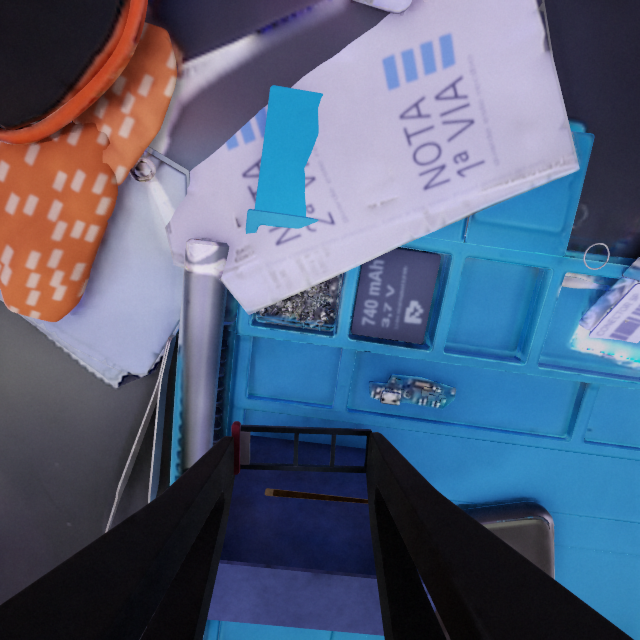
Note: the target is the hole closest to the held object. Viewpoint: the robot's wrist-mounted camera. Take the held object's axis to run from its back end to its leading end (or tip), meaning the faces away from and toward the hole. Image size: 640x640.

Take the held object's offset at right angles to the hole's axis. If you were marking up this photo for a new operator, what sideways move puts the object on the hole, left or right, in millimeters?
Right, 10.5 mm
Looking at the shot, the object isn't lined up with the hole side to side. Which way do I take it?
Right
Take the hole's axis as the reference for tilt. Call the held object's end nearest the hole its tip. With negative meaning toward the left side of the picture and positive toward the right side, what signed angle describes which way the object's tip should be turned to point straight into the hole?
-5.3°
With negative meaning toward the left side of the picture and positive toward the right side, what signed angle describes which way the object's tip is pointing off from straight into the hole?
+5.3°
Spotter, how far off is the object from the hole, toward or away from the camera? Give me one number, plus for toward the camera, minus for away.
+23.3 mm
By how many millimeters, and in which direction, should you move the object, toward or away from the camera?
23.3 mm away from the camera
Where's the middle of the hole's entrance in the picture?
(328, 498)
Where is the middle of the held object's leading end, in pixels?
(300, 475)
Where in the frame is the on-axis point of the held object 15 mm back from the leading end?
(302, 429)
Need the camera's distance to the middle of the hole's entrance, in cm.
15.4 cm
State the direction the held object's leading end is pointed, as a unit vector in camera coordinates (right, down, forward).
[-0.05, 0.98, 0.20]
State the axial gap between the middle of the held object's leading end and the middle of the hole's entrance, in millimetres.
24.7 mm
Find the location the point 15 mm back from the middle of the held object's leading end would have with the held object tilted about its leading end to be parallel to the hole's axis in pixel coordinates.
(307, 430)
